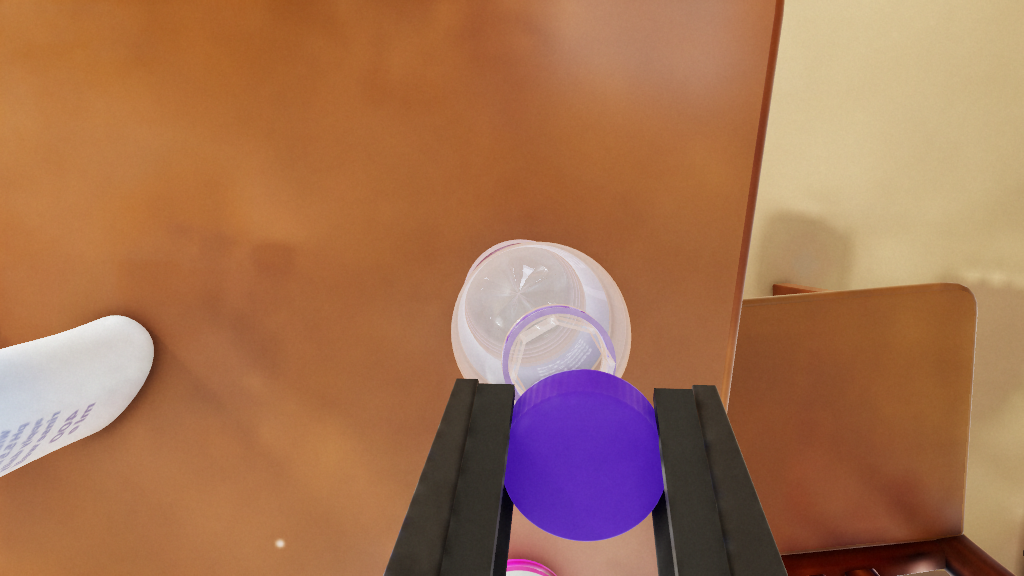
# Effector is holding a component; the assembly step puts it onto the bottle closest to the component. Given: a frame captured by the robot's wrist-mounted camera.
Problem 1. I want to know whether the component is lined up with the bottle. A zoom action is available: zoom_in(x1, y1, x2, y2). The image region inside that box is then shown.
zoom_in(420, 190, 790, 560)
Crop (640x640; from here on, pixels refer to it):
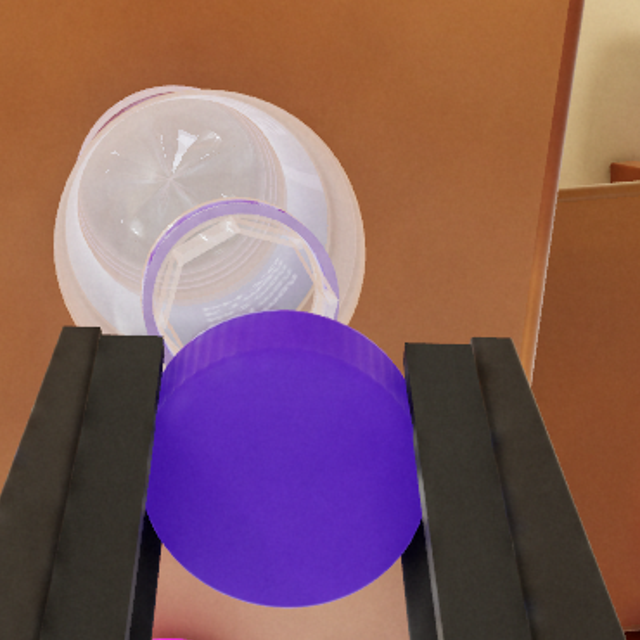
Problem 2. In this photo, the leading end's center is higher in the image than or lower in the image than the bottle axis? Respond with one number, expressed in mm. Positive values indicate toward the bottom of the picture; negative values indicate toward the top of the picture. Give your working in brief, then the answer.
Leading end at [281, 436], bottle at [247, 313]
Gap along the axis ≈ 34.1 mm
Pushed straight on, it lands at [247, 364]
Its miss has a component of 51.1 px toward the bottom of the picture
Scale that way ≈ 6.56 px/mm
Offset = 51.1 / 6.56 = 7.8 mm
Answer: 7.8
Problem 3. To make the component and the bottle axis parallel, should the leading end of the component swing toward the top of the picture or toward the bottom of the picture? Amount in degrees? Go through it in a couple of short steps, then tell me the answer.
Leading end at [281, 436]
10 mm back along its center line: [281, 478]
If it were straight, that would be at [295, 465]
The difference has a component of 14.3 px toward the bottom of the picture
At about 8.75 px/mm, that's 14.3 / 8.75 = 1.6 mm
Its tail end leans asin(1.6 / 10) = 9° that way, so its leading end points toward the top of the picture
Answer: Down, 9°
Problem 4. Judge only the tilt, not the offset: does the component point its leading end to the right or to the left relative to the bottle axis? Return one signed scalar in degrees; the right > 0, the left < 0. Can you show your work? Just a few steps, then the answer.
Leading end at [281, 436]
10 mm back along its center line: [281, 478]
If it were straight, that would be at [295, 465]
The difference has a component of 12.7 px to the left
At about 8.92 px/mm, that's 12.7 / 8.92 = 1.4 mm
Its tail end leans asin(1.4 / 10) = 8° that way, so its leading end points to the right
Answer: 8
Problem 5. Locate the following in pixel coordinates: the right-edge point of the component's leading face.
[420, 444]
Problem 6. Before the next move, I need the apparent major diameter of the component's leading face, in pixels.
274 px
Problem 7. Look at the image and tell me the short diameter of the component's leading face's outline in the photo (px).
247 px
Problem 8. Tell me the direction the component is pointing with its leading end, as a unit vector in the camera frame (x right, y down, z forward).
[0.10, -0.24, 0.96]
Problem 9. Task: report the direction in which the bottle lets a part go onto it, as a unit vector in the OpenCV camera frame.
[-0.04, -0.08, 1.00]
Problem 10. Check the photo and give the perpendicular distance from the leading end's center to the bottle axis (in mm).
7.8 mm
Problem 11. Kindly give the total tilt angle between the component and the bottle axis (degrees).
13°
